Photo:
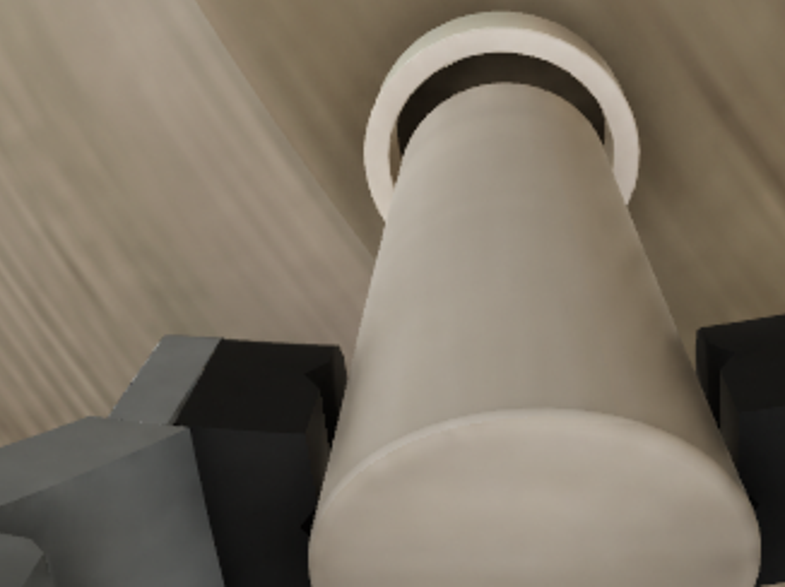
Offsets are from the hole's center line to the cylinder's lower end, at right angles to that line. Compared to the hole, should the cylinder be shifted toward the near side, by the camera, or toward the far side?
Toward the near side, 2 mm.
